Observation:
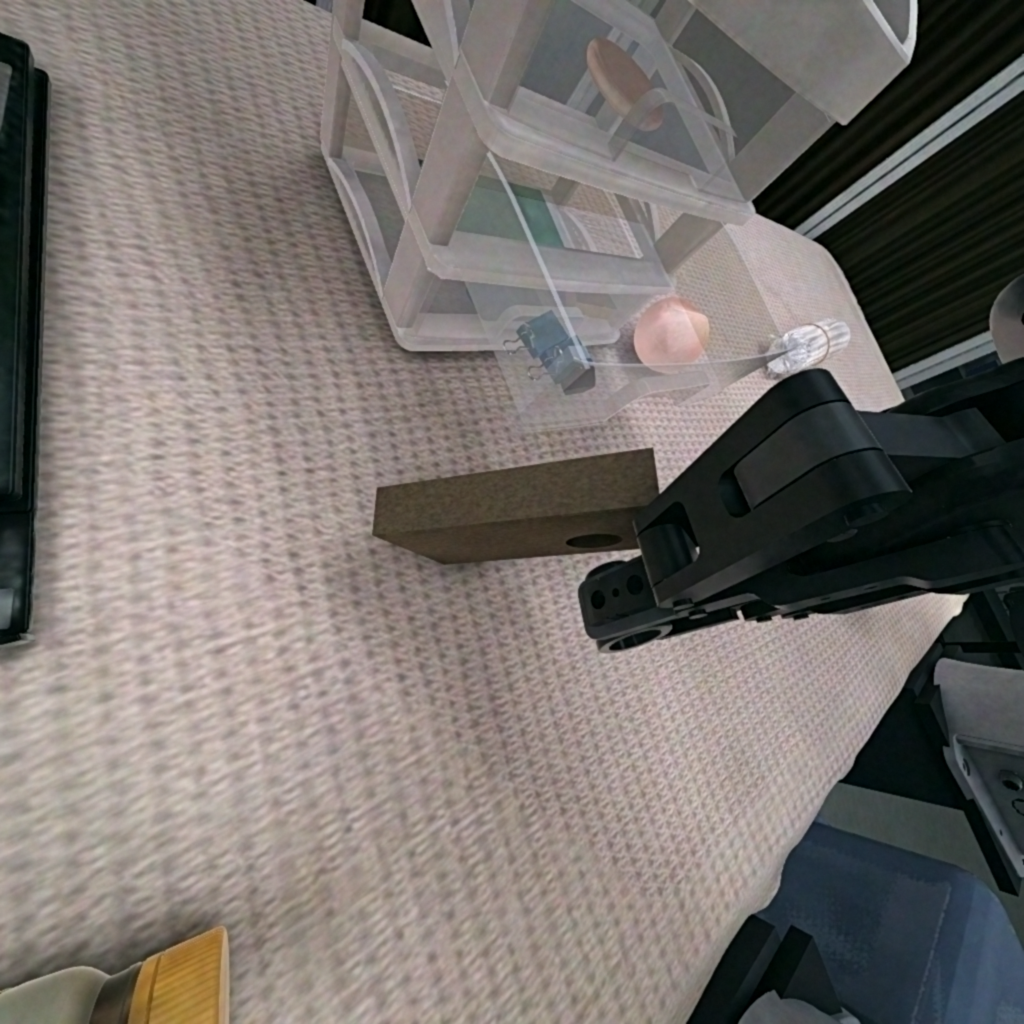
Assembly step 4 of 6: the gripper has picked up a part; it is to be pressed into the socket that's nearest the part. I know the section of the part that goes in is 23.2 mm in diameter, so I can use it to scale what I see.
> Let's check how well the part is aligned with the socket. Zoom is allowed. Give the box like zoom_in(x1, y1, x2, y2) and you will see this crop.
zoom_in(480, 470, 680, 670)
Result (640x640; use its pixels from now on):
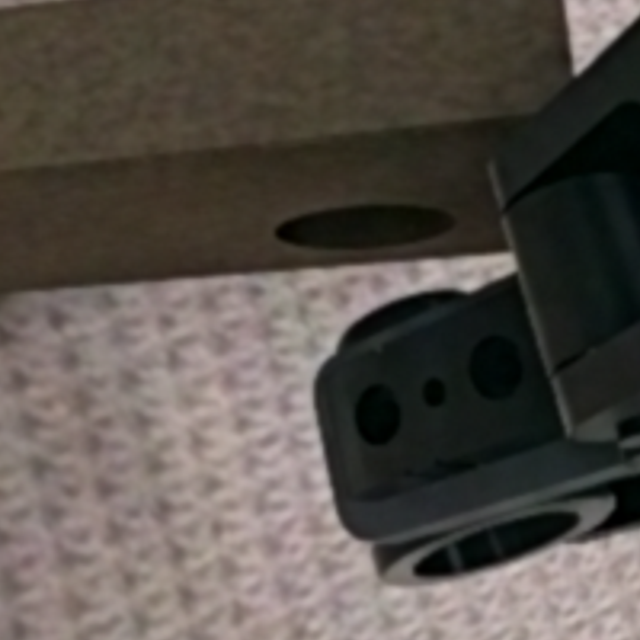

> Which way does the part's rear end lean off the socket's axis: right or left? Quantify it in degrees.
16 degrees right

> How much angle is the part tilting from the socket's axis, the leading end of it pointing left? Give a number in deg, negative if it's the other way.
16

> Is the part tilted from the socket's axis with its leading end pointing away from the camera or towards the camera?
Away

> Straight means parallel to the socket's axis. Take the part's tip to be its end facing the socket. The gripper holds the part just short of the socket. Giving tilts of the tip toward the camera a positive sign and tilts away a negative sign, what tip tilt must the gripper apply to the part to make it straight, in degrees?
+12°

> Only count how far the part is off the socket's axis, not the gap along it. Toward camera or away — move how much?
3.8 mm away from the camera.

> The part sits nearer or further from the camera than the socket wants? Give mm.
Nearer, 3.8 mm.

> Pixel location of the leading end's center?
(405, 322)

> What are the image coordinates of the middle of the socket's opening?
(364, 228)

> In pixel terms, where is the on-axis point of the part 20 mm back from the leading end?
(463, 464)

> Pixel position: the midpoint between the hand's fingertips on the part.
(479, 447)

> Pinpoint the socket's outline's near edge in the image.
(361, 205)

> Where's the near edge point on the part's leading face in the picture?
(398, 293)

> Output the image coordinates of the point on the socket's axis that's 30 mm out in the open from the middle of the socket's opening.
(382, 447)

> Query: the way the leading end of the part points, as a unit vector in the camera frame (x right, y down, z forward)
[-0.24, -0.81, 0.54]

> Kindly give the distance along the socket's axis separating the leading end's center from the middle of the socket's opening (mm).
14.2

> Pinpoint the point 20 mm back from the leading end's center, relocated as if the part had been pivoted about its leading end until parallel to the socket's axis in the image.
(419, 477)

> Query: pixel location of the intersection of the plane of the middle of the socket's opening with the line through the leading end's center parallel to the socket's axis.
(395, 219)
